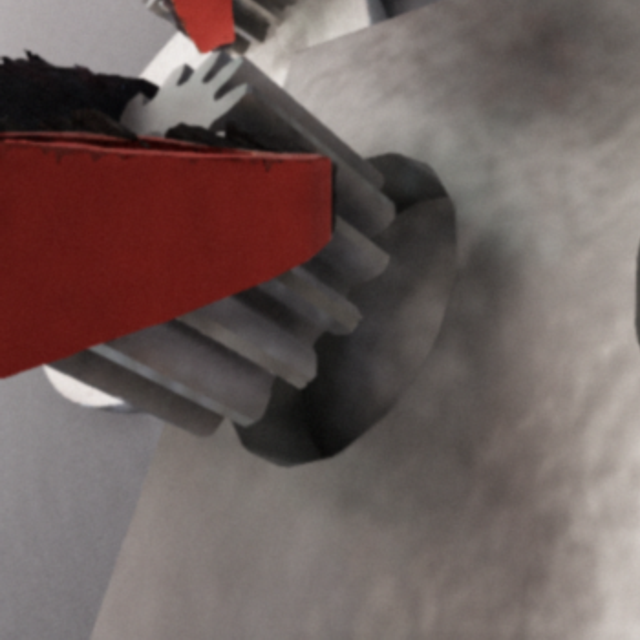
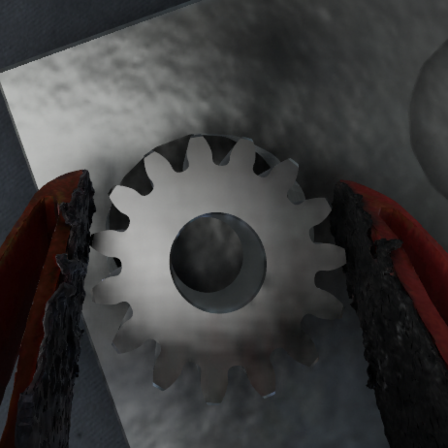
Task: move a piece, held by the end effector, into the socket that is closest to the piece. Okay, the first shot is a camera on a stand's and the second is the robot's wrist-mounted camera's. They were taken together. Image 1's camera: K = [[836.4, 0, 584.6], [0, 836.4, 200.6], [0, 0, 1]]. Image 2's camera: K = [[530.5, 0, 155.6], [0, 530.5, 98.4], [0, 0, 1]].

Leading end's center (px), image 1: [277, 289]
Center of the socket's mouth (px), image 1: [332, 298]
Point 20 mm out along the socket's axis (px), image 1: [210, 244]
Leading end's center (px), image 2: [206, 254]
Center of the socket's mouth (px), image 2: [210, 238]
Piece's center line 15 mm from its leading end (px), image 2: [212, 258]
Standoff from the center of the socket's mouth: 7 mm
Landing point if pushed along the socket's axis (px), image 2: [202, 247]
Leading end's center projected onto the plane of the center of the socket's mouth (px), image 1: [319, 307]

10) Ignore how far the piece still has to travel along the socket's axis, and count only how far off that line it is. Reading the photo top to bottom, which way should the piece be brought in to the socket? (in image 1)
Toward the top

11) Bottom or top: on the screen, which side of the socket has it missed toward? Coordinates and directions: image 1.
bottom

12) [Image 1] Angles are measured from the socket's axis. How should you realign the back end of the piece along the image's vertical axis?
Tilt it down

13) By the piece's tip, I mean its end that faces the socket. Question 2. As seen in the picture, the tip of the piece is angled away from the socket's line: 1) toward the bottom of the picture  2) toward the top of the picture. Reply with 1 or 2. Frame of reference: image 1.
1

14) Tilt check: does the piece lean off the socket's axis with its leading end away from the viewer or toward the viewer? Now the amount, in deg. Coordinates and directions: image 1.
3° toward

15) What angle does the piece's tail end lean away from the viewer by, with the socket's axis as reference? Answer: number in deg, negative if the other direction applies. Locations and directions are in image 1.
3

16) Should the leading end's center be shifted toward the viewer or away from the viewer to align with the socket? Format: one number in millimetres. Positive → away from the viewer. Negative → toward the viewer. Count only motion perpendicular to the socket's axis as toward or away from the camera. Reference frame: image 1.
-2

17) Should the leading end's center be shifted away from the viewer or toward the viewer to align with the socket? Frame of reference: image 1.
Toward
